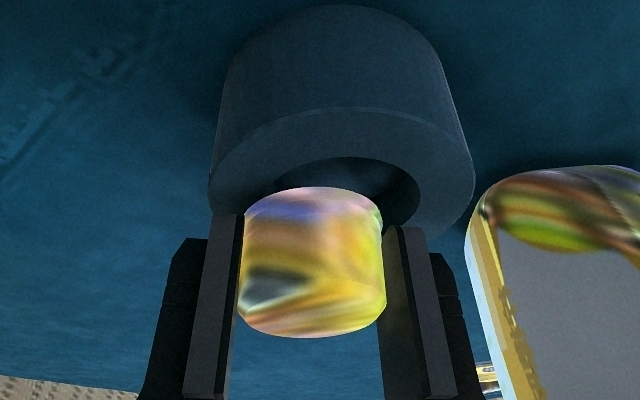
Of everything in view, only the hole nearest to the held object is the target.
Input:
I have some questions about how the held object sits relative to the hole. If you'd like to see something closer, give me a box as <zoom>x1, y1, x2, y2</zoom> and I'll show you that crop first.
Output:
<zoom>80, 30, 450, 400</zoom>
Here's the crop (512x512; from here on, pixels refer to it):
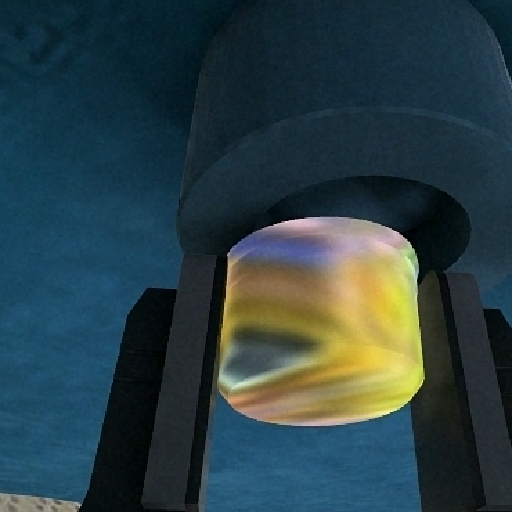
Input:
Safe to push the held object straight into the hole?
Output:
Not yet. Shift the held object 7.6 mm to the right and 2.0 mm nearer to the camera. Then push it straight in.
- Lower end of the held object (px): (320, 270)
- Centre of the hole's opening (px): (360, 245)
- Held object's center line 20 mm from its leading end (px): (322, 376)
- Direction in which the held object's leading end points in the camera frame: [-0.03, -0.82, 0.57]
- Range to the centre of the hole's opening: 10.5 cm
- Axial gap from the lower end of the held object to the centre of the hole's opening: 3.8 mm
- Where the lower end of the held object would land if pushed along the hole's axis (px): (320, 253)
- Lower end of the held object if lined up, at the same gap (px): (362, 263)
